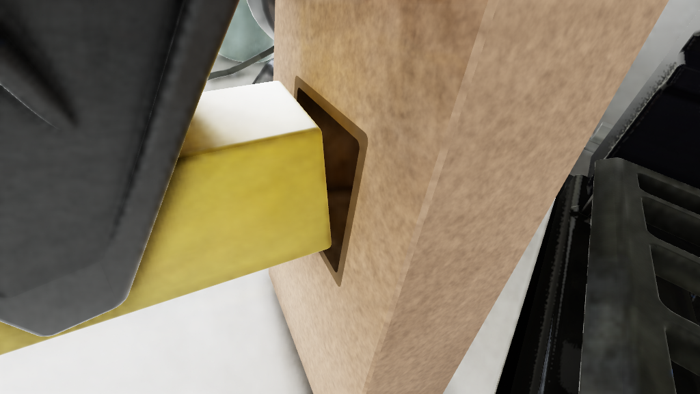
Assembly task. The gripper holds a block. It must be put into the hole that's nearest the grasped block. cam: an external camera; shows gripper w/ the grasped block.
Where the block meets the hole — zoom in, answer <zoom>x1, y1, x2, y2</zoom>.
<zoom>70, 0, 450, 380</zoom>
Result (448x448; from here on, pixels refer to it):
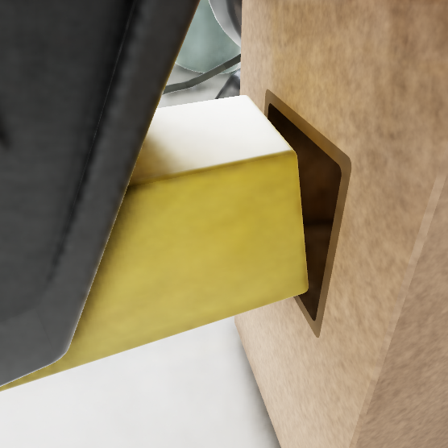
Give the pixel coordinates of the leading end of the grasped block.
(278, 189)
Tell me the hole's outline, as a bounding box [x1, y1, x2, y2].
[260, 101, 342, 324]
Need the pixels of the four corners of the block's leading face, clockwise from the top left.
(248, 92), (299, 151), (310, 293), (267, 212)
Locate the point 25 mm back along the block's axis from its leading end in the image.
(129, 224)
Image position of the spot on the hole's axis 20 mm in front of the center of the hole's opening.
(179, 219)
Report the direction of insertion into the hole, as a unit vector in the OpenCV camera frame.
[0.89, -0.13, 0.45]
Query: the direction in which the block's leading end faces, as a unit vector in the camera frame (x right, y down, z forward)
[0.92, -0.26, 0.30]
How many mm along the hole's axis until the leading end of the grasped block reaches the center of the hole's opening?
3 mm
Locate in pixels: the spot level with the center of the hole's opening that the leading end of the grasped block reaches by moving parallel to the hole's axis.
(294, 188)
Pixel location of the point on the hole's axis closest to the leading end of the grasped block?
(275, 209)
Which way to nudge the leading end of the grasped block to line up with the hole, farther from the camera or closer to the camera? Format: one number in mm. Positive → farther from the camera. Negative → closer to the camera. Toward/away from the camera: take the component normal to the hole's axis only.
3
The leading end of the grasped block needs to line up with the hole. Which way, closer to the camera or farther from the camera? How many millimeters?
farther, 3 mm
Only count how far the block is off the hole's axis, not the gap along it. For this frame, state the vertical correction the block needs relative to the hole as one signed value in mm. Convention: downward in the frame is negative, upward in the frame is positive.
-3 mm
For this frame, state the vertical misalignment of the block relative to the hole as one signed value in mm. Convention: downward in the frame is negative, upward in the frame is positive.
+3 mm
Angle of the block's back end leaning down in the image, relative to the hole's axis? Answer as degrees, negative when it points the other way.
8
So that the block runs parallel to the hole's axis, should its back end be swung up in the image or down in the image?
up
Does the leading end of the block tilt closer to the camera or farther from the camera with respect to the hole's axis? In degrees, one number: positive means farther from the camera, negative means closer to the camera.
-8
